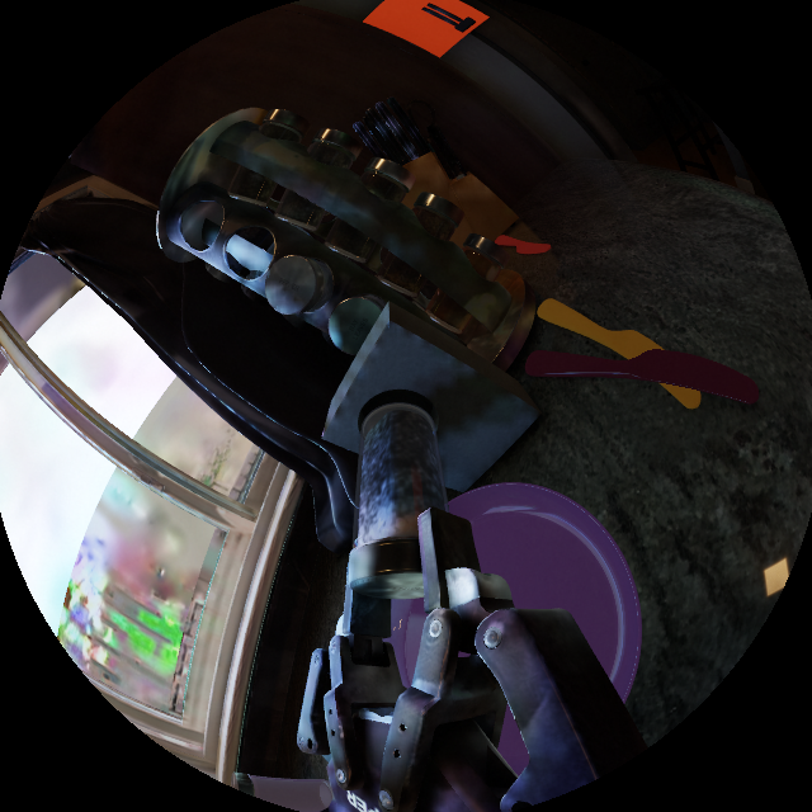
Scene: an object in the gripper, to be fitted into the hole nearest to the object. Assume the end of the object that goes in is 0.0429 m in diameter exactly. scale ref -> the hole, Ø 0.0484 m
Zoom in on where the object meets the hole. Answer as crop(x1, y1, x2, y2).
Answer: crop(170, 260, 520, 610)
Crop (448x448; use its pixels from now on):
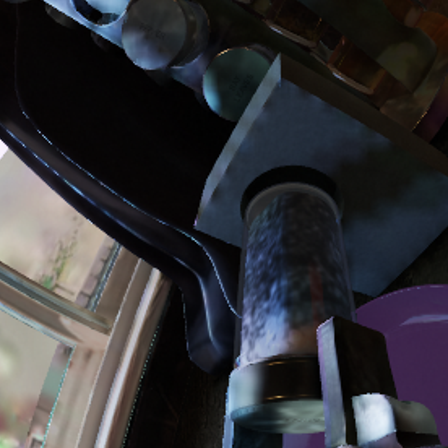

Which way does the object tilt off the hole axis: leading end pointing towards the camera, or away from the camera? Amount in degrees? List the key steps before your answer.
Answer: If it were straight, the object would be seen about 38° from end-on
It's seen about 44° from end-on
Its back end leans 44 - 38 = 6° away from the camera, so its leading end points towards the camera
So: 6° towards

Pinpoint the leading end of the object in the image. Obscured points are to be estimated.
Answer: (291, 215)

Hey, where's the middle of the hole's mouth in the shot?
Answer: (292, 210)

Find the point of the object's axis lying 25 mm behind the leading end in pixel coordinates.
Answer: (293, 257)

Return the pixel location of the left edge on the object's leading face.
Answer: (246, 218)

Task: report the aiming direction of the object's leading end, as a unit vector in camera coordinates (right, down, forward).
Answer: [-0.05, -0.63, 0.77]

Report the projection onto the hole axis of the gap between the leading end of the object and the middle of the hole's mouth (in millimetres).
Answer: 4.3

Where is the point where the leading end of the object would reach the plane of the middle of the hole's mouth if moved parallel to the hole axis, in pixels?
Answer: (291, 210)

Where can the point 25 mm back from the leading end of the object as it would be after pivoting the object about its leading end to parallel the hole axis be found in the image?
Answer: (294, 253)
